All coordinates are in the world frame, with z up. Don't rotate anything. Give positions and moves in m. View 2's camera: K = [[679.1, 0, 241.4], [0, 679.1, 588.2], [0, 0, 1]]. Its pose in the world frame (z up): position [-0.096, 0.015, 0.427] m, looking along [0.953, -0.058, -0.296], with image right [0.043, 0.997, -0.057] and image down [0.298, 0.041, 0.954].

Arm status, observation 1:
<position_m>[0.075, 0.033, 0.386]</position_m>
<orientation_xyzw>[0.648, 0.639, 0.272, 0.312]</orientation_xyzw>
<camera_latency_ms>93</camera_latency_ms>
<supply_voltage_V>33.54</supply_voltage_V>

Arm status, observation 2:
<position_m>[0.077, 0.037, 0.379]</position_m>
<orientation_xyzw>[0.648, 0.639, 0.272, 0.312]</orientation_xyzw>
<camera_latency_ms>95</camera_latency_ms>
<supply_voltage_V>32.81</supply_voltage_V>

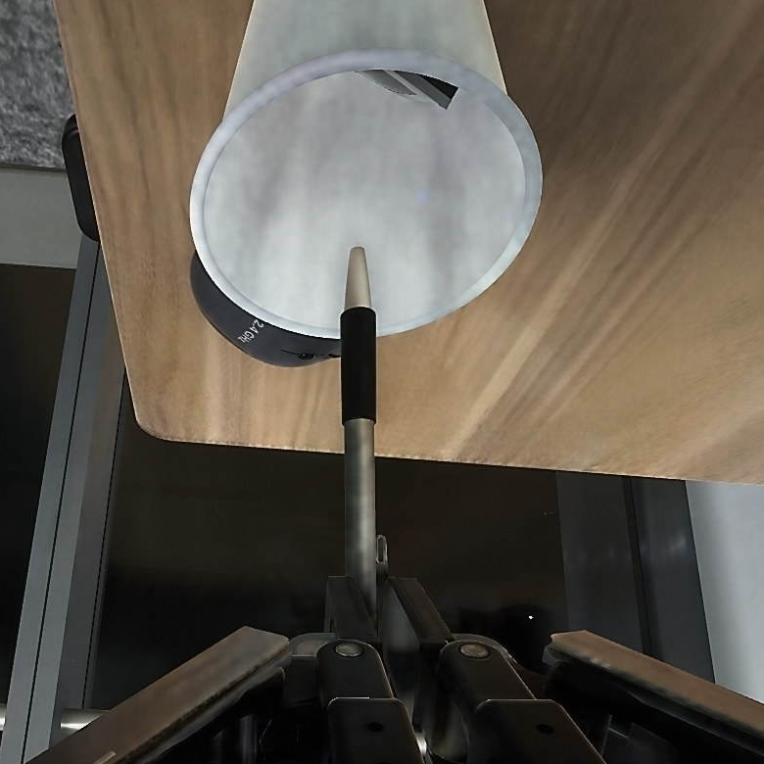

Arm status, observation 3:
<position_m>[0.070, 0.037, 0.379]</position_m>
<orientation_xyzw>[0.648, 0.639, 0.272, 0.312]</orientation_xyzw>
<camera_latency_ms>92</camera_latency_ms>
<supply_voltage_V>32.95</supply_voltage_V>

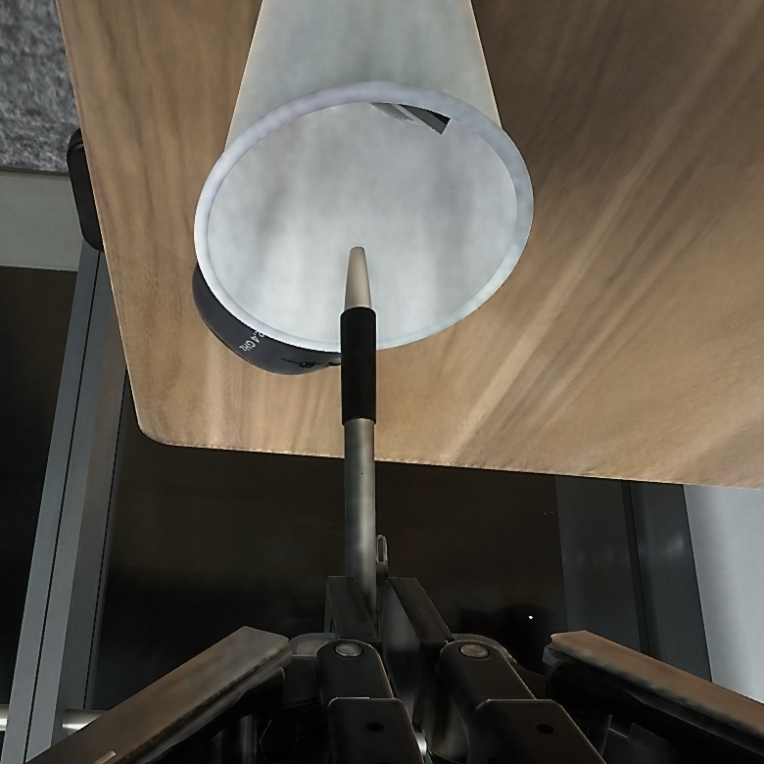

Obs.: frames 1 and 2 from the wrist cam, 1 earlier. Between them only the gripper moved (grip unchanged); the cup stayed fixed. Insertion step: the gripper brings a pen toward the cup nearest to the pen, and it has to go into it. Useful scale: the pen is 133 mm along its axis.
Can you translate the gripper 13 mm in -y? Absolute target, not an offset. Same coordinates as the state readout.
[0.070, 0.024, 0.379]
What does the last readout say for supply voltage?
32.95 V
